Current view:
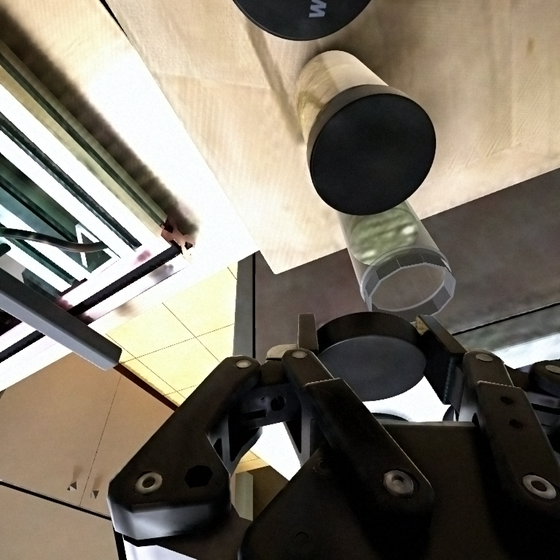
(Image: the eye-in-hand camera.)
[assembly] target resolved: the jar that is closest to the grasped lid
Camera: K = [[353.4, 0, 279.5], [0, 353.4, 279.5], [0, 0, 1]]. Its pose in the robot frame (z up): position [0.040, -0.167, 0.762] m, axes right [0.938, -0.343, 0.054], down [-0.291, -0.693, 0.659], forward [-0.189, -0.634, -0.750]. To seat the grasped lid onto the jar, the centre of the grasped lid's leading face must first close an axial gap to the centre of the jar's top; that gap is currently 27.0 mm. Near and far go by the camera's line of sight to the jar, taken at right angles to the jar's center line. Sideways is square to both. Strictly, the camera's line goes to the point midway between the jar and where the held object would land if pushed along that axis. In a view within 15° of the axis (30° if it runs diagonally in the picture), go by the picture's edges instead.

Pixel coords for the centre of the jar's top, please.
[411, 296]

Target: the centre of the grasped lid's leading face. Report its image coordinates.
[363, 348]

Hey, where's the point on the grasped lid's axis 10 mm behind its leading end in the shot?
[366, 367]

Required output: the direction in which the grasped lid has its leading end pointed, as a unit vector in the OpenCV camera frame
[0.04, -0.67, 0.74]

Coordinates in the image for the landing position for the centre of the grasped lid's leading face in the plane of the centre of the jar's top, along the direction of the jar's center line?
[351, 306]

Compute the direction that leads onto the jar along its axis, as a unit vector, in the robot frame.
[0.00, 0.00, -1.00]

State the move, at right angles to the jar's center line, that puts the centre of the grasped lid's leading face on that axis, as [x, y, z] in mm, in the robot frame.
[30.2, -5.0, 0.0]

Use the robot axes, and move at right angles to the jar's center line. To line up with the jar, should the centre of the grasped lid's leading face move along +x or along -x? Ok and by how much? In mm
30 mm +x

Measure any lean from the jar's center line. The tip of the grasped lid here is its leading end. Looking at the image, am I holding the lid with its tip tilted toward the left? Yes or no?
No

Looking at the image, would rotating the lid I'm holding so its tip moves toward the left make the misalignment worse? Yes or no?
No

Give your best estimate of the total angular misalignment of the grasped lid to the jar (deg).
5.4
